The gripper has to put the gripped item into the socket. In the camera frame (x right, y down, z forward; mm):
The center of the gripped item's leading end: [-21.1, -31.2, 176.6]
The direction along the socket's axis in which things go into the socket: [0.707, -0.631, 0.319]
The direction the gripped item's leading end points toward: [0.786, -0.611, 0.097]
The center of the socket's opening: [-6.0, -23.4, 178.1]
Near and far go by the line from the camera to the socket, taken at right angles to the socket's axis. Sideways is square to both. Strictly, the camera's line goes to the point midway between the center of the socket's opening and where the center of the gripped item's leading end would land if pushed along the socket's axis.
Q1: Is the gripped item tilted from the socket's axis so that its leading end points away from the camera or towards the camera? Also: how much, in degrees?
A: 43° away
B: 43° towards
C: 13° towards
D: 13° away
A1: C
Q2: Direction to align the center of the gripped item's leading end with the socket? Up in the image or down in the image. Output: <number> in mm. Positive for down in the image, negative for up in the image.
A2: 15.5
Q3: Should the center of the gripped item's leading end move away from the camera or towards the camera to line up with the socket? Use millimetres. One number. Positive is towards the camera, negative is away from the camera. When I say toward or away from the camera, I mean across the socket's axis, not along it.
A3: 3.3
